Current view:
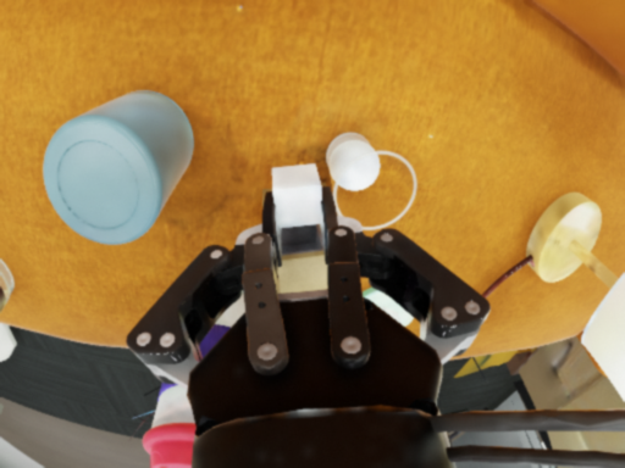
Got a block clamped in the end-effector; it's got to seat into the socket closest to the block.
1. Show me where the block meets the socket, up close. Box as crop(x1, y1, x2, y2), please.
crop(210, 160, 370, 320)
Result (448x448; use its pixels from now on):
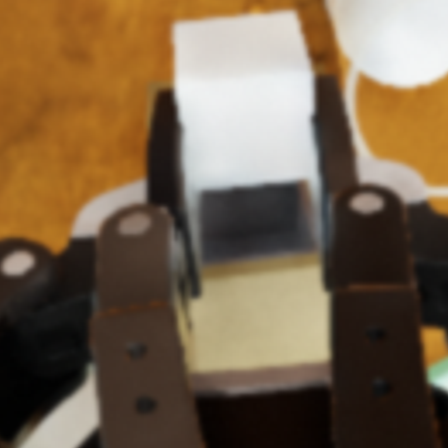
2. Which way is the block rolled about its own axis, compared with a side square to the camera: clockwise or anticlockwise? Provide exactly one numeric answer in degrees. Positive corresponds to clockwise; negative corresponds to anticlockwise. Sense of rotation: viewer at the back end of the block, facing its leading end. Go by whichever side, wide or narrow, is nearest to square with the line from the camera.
-2
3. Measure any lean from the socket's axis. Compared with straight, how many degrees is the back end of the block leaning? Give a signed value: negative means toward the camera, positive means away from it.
-5°
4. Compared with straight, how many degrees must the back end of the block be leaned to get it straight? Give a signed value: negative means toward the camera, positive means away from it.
+5°
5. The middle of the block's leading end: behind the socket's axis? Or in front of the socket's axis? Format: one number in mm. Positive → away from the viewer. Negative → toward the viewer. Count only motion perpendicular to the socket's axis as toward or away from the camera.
-3.7
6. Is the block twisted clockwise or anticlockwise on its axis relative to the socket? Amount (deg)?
1° clockwise
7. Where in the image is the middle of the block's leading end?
(247, 149)
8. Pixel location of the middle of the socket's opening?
(246, 219)
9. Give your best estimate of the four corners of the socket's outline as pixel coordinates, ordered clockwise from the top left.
(185, 193), (297, 180), (314, 248), (190, 263)
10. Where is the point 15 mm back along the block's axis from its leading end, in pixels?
(242, 86)
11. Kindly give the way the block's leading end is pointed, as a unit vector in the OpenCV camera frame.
[0.04, 0.77, 0.64]
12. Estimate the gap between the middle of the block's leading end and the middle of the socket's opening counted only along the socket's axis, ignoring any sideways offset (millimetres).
20.2
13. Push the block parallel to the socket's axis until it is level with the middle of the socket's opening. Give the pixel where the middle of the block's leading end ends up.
(254, 228)
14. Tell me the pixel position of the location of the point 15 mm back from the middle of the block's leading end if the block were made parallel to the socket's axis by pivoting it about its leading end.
(242, 83)
